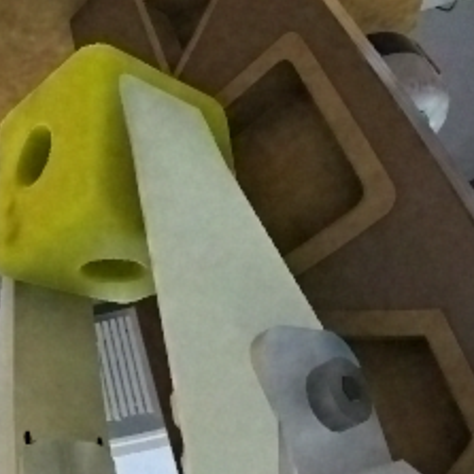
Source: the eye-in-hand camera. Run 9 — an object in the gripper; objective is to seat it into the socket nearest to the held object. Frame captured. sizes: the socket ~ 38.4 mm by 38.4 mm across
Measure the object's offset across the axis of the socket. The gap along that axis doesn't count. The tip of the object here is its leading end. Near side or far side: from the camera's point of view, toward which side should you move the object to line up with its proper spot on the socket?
Near side
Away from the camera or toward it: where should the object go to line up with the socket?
Toward it
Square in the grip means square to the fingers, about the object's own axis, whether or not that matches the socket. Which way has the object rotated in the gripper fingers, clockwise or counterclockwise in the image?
Clockwise
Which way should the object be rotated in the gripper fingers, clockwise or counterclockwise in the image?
Counterclockwise
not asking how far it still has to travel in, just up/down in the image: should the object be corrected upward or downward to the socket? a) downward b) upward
b
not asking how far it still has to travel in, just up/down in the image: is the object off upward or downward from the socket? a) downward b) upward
a
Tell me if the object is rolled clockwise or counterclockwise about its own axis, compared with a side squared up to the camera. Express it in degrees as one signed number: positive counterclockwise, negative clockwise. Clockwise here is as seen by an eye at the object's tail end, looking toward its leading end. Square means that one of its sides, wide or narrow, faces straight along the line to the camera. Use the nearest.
+34
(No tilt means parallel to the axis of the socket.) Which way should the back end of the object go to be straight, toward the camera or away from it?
Toward the camera, by 5°.
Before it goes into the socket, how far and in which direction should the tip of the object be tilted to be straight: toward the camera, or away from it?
5° away from the camera
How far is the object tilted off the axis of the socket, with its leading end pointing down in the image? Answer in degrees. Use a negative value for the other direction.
0
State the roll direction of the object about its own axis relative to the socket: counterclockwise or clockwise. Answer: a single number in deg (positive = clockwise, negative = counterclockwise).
+12
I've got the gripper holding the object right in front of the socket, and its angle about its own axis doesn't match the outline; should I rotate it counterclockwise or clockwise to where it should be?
Rotate it 12° counterclockwise.
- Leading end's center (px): (178, 208)
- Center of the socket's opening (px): (253, 175)
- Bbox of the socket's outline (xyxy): [166, 53, 369, 301]
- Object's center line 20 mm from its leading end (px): (99, 181)
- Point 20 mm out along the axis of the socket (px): (189, 148)
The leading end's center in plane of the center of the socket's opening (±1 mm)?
No
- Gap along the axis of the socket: 8 mm
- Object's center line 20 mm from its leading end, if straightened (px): (104, 183)
